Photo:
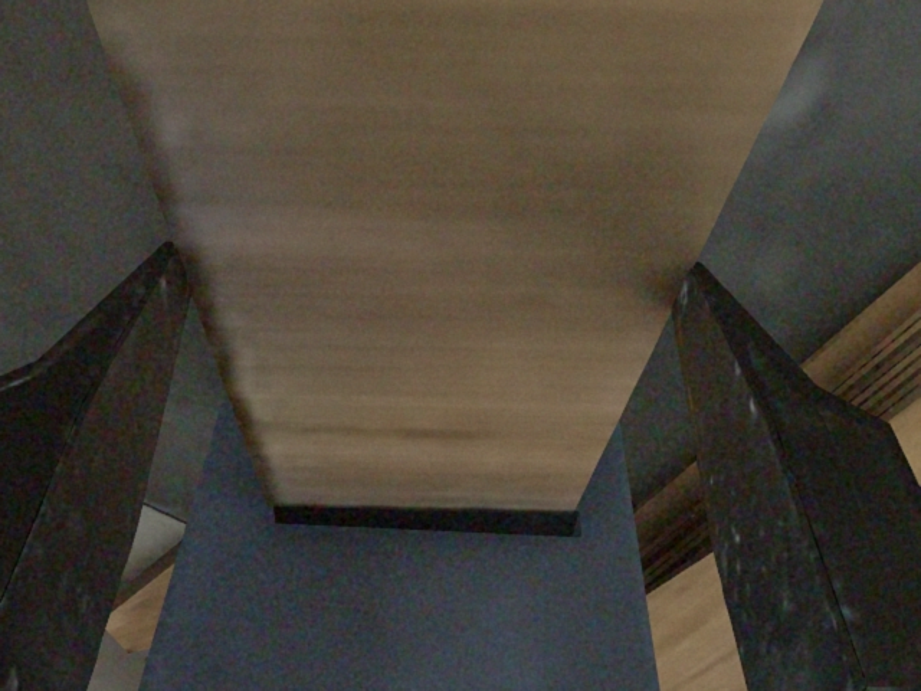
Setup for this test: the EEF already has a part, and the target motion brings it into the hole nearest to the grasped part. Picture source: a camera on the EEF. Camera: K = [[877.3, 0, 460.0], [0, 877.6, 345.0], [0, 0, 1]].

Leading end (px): [421, 503]
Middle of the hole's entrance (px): [425, 516]
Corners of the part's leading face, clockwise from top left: [269, 492], [571, 501], [572, 515], [267, 506]
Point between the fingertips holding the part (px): [436, 255]
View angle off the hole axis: 35 deg
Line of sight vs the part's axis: 21 deg
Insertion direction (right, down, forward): [-0.05, 0.72, 0.69]
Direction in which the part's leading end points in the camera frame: [-0.07, 0.52, 0.85]
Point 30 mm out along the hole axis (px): [429, 423]
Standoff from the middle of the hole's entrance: 7.4 mm
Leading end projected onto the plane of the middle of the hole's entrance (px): [420, 524]
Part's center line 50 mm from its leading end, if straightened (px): [428, 323]
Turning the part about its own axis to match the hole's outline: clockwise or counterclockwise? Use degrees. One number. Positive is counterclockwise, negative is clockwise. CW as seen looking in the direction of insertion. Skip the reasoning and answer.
-2
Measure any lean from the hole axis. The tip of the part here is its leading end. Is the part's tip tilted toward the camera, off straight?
No.
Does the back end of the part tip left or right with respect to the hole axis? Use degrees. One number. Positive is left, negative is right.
-1
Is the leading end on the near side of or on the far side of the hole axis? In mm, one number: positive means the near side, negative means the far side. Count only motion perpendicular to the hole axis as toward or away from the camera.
2.1
